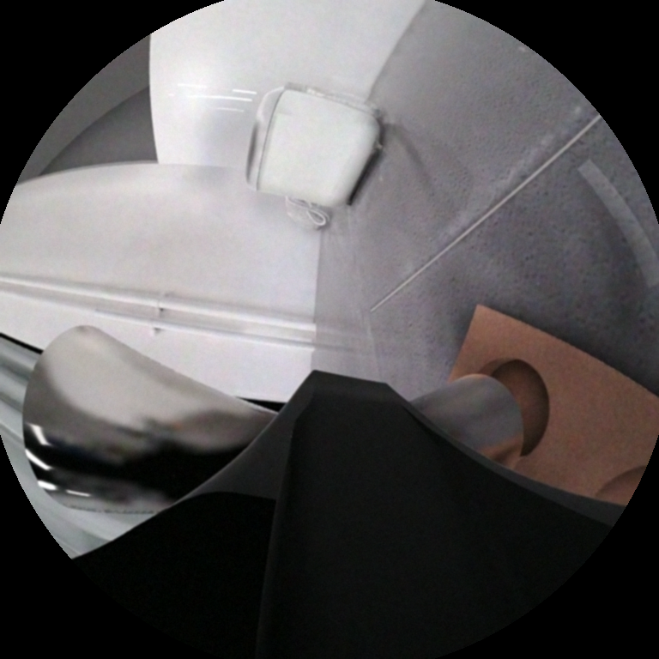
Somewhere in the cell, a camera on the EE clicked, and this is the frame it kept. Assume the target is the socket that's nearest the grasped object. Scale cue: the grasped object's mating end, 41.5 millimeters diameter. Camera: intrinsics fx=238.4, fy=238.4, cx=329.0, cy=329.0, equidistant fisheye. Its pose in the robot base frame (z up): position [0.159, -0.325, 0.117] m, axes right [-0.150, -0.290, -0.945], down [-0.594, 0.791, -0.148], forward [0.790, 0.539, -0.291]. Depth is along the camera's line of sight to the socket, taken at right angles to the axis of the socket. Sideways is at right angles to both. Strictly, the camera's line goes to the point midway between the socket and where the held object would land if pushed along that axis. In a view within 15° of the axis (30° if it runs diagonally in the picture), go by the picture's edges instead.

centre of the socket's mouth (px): [502, 411]
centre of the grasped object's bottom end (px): [472, 433]
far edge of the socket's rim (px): [463, 419]
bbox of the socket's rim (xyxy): [463, 357, 549, 463]
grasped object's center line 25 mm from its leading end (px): [417, 445]
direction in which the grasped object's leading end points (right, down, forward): [0.95, 0.12, 0.28]
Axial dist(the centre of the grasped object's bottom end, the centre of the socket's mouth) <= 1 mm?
no
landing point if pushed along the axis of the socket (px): [506, 425]
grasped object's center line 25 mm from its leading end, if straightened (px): [418, 443]
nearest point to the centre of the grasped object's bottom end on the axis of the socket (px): [467, 416]
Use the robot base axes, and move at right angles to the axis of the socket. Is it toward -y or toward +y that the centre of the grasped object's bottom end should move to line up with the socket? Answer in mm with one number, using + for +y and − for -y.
-2.0
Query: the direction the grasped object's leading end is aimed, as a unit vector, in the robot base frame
[0.01, -0.03, -1.00]
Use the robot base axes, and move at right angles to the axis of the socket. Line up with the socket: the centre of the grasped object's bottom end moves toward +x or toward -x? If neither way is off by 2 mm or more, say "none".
+x
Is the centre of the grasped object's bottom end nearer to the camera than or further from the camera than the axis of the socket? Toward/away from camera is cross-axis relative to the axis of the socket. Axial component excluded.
nearer
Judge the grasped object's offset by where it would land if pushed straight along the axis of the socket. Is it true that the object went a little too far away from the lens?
No
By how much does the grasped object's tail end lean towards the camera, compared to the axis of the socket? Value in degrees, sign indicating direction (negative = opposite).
-1
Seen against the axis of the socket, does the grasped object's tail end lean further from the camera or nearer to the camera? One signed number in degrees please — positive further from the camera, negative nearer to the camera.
1
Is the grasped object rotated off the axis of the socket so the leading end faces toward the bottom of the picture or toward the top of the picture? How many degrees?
1° up
